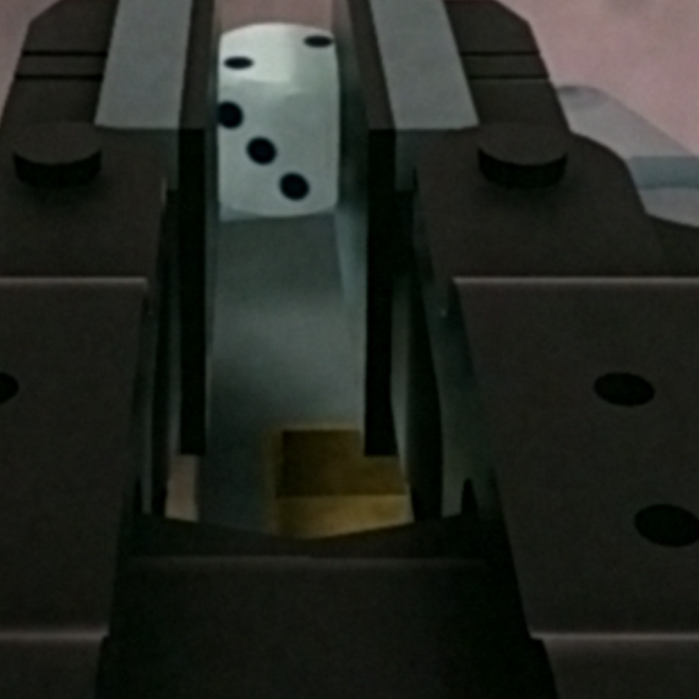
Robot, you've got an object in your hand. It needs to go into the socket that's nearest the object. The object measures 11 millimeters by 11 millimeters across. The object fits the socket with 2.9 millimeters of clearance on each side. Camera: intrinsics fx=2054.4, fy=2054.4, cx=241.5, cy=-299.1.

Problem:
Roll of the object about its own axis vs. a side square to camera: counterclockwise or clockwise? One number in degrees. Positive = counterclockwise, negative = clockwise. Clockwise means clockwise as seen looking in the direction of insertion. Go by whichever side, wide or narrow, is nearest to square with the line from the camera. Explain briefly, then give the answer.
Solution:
Across its leading end, its midline runs from (210, 174) to (348, 191)
Square to the camera, that would run from (207, 182) to (349, 182)
So it's rolled about 13° clockwise
So: -13

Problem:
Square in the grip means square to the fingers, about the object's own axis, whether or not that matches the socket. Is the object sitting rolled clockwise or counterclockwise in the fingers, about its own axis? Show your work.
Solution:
Across its leading end, its midline runs from (210, 174) to (348, 191)
Square in the fingers, that would run from (207, 182) to (349, 182)
So it's rolled about 14° clockwise
So: clockwise

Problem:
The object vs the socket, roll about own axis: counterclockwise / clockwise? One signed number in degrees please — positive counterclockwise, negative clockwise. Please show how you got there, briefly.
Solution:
Across its leading end, its midline runs from (210, 174) to (348, 191)
Matched to the socket, that would run from (207, 183) to (349, 181)
So it's rolled about 16° clockwise
So: -16

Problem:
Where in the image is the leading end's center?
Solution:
(278, 182)

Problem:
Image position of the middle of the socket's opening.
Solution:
(378, 492)

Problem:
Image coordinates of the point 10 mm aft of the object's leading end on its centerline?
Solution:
(278, 63)

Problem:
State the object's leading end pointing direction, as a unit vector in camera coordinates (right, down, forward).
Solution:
[0.00, 0.96, 0.27]

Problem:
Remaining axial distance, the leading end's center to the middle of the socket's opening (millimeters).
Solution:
27.8 mm

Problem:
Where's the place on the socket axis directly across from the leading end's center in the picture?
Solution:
(388, 184)

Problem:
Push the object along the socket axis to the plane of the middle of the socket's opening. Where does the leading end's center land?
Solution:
(274, 491)

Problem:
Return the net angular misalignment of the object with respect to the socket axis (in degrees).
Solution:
1 degree
